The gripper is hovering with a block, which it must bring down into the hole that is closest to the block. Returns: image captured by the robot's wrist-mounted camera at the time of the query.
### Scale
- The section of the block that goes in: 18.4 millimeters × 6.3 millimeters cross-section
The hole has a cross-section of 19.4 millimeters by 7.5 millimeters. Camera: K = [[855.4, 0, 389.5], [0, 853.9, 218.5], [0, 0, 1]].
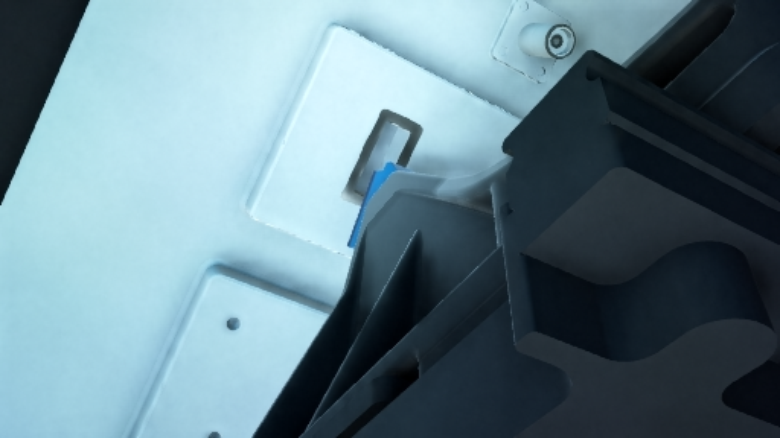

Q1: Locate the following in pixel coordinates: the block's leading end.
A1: (372,212)
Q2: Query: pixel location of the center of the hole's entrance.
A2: (382,162)
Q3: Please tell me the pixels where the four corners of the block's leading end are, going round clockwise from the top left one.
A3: (373,170), (397,180), (370,255), (346,246)
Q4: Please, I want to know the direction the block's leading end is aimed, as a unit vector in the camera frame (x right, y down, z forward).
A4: [-0.38, -0.04, 0.92]
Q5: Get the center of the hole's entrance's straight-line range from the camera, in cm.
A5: 21.0 cm
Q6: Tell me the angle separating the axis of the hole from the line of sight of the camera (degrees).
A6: 19.9°
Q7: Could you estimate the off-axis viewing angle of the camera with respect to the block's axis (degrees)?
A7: 21.3°
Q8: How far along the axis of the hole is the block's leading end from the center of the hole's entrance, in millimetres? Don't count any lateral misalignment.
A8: 15.0 mm
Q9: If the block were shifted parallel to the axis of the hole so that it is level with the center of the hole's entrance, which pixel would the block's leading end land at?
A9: (354,199)
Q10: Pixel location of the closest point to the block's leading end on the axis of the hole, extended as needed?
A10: (402,172)
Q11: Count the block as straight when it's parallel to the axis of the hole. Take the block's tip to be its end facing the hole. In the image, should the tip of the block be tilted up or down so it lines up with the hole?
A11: up
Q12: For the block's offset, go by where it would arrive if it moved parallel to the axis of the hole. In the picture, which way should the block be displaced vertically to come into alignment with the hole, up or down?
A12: Up
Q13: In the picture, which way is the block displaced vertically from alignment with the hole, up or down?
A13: Down
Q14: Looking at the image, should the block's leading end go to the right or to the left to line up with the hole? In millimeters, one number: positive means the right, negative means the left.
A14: +7.2
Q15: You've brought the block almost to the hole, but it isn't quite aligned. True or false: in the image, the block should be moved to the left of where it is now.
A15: False
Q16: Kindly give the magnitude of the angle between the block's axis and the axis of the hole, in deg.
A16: 11.5°
